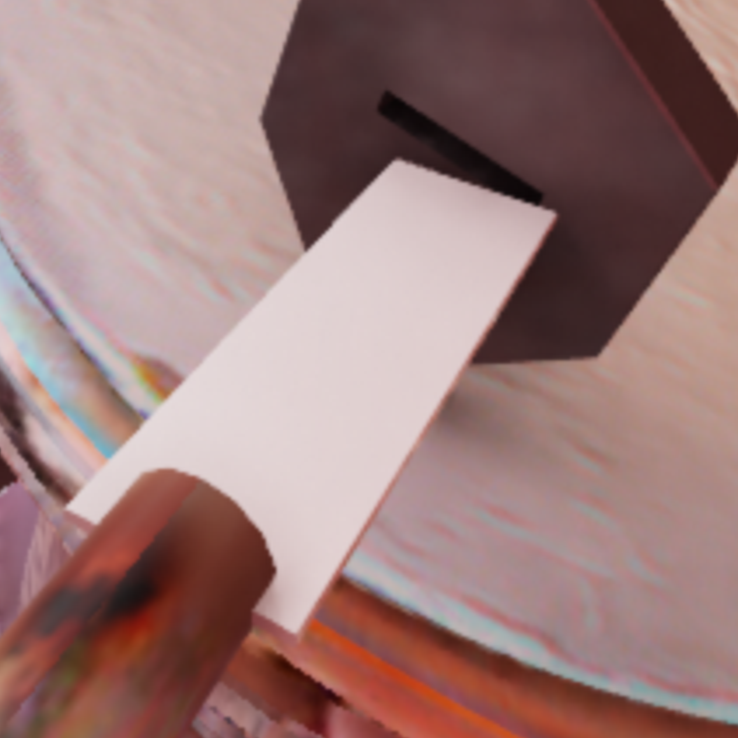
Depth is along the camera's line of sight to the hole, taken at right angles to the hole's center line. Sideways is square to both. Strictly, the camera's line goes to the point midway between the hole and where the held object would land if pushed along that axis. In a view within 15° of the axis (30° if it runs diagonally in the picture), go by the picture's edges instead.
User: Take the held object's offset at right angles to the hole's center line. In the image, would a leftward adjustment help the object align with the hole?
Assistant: Yes

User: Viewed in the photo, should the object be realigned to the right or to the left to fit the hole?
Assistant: Left

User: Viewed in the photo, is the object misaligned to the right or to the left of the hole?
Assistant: Right

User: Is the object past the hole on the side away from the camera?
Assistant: Yes

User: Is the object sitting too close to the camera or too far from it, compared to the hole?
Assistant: Too far

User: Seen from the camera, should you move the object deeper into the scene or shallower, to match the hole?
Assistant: Shallower

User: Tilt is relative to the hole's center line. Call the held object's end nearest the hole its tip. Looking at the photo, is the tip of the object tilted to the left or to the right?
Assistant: To the left.

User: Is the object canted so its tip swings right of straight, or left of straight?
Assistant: Left

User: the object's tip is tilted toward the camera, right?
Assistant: no

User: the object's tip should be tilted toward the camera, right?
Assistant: yes

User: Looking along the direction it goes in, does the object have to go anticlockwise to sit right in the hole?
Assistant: No

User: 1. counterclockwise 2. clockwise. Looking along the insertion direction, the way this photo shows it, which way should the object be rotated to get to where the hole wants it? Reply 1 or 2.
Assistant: 2
